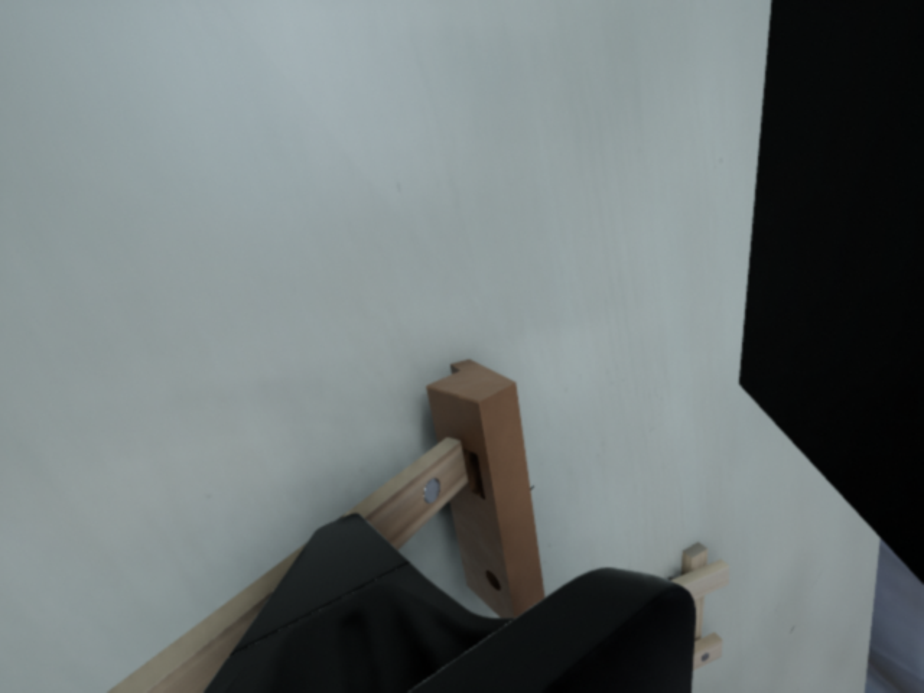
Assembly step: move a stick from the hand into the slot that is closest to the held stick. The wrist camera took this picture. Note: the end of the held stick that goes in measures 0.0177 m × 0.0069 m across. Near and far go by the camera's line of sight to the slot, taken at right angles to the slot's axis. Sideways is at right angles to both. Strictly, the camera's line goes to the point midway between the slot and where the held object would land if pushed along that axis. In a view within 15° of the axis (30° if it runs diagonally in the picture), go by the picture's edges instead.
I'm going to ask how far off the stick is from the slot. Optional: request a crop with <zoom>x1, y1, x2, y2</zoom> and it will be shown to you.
<zoom>360, 360, 540, 540</zoom>
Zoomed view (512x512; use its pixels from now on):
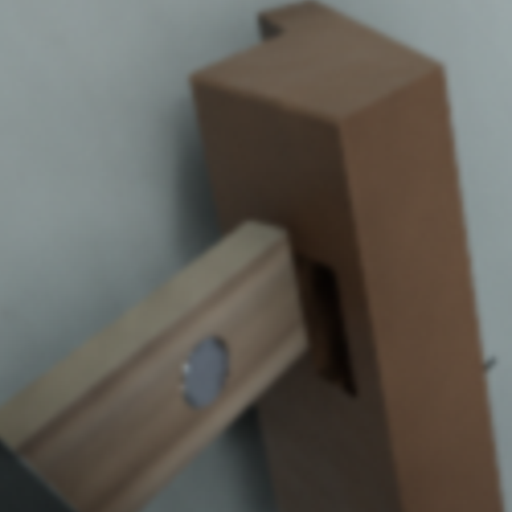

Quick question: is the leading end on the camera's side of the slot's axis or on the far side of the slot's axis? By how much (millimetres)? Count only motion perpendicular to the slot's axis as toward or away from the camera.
2.0 mm to the far side

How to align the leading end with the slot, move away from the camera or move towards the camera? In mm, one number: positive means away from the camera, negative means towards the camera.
-2.0

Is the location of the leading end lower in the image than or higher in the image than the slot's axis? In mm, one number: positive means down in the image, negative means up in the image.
-7.5

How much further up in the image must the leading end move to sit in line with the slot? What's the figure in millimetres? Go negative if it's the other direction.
-7.5

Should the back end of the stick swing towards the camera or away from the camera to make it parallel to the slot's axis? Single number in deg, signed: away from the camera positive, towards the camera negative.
+9

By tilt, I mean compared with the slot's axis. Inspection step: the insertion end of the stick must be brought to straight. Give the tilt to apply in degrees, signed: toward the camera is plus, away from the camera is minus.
9°
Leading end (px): (279, 282)
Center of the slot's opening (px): (324, 324)
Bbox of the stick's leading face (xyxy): [248, 219, 310, 347]
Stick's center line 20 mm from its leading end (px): (174, 373)
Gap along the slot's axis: 1.5 mm
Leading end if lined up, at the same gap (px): (315, 329)
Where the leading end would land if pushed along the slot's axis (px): (287, 277)
